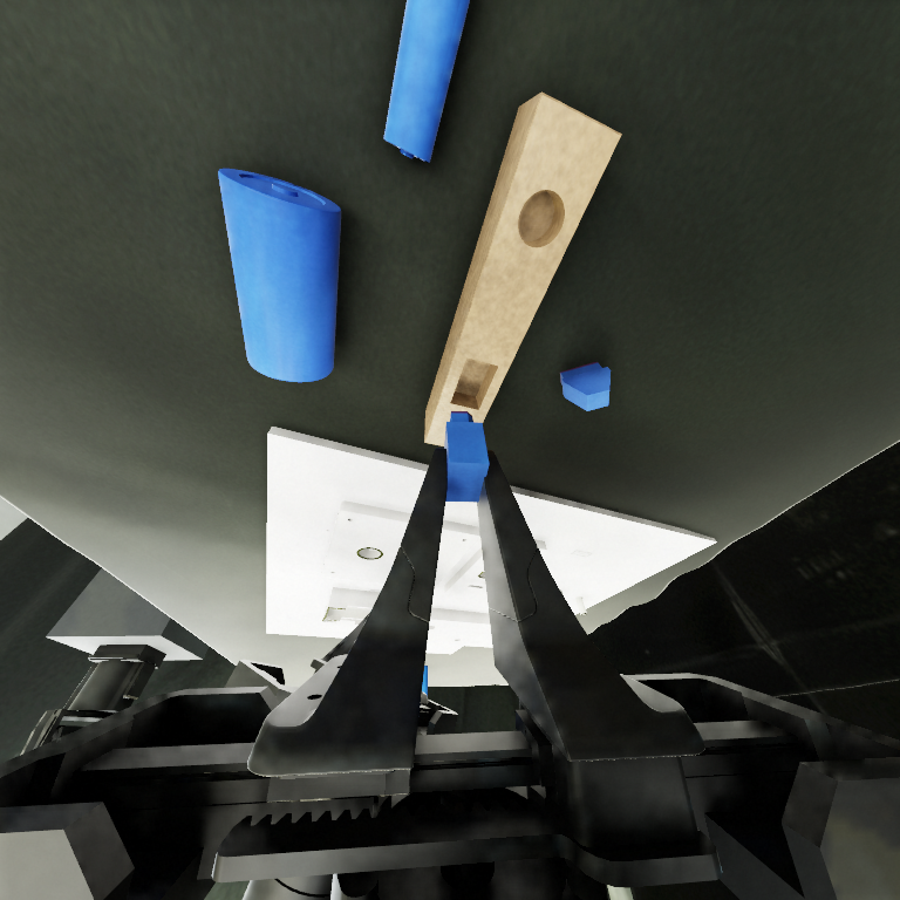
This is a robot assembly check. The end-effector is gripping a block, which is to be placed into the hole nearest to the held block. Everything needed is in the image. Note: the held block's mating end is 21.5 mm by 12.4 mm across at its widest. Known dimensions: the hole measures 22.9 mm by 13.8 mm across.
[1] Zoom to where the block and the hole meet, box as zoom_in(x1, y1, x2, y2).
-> zoom_in(340, 270, 550, 480)
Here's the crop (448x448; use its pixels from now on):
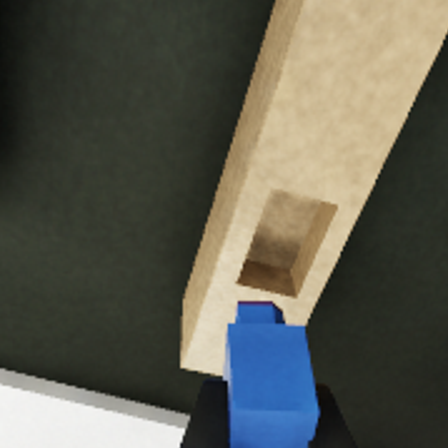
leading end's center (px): (255, 336)
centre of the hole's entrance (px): (284, 246)
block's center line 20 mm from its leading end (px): (263, 421)
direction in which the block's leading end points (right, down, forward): [-0.04, -0.73, 0.68]
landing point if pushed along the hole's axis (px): (248, 269)
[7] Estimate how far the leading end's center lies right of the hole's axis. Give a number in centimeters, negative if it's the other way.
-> -0.80
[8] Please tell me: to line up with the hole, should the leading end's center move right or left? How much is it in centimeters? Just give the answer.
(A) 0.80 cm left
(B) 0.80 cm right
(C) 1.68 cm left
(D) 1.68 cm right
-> B
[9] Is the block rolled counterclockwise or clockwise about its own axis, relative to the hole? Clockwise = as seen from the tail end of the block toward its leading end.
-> counterclockwise
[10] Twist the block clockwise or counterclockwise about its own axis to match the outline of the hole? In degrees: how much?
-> clockwise, 13°
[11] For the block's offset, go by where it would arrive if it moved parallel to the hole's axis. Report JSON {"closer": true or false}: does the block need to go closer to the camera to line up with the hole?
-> {"closer": true}
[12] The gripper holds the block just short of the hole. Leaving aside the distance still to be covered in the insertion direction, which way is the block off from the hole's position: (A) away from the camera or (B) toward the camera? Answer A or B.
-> A
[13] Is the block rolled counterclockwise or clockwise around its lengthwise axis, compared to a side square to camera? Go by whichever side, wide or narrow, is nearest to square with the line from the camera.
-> clockwise
